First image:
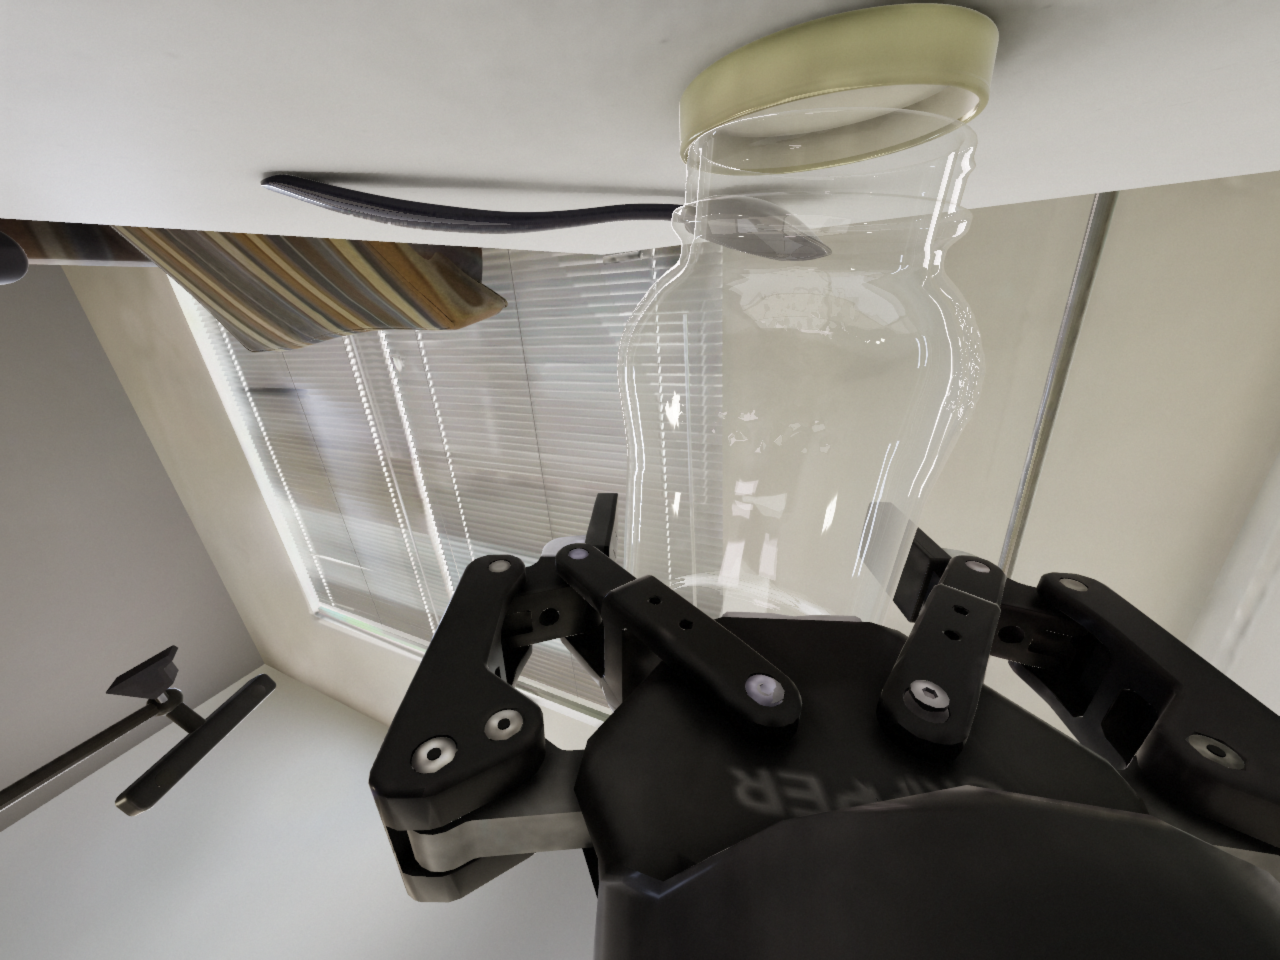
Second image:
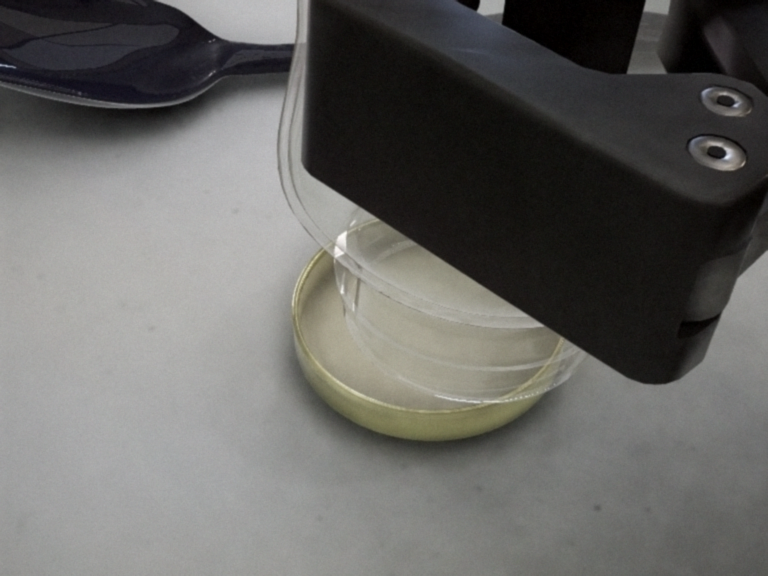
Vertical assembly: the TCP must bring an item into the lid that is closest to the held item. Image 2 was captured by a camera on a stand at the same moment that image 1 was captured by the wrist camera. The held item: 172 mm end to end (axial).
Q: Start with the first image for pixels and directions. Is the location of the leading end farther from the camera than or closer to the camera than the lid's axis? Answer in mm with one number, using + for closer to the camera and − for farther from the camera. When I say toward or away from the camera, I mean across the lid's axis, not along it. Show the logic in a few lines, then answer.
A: The first image: leading end at [821, 149], lid at [817, 141]
The second image: leading end at [469, 313], lid at [429, 304]
Let g be the gap along the axis, d the offset away from the first image's camera, and s the offset to the right in the first image
s ≈ 0.9 mm
In the first image it looks 1.6 mm out along the axis: 0.98 g + 0.21 d = 1.6
In the second image it looks 9.2 mm across the axis (right is positive): -0.87 d - 0.49 s = 9.2
Solving: g = 4.0 mm, d = -11.1 mm
Final answer: 11.1

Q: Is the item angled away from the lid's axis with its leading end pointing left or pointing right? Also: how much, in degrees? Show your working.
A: Leading end at [821, 149]
50 mm back along its center line: [782, 376]
If it were straight, that would be at [806, 377]
The difference has a component of 23.3 px left
At about 3.98 px/mm, that's 23.3 / 3.98 = 5.9 mm
Its tail end leans asin(5.9 / 50) = 7° that way, so its leading end points right
Final answer: Right, 7 degrees

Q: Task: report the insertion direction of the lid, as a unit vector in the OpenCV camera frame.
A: [-0.07, -0.92, -0.38]

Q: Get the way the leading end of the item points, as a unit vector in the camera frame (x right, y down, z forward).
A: [0.04, -0.91, -0.41]

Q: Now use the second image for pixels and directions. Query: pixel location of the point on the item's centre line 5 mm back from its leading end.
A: [471, 297]

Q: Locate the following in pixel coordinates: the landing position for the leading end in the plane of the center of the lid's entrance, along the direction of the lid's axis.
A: [468, 324]

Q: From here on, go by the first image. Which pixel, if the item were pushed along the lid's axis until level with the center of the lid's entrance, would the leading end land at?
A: [822, 127]
